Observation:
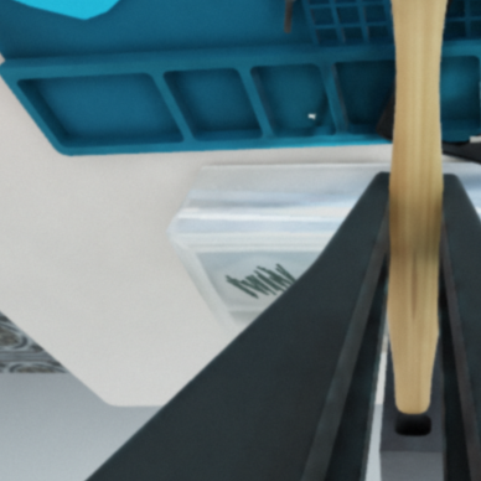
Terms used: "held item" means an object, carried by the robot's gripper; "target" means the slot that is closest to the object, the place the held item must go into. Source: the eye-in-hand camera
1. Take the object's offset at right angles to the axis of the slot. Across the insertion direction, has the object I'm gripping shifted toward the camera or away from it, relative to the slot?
It has shifted away from the camera.
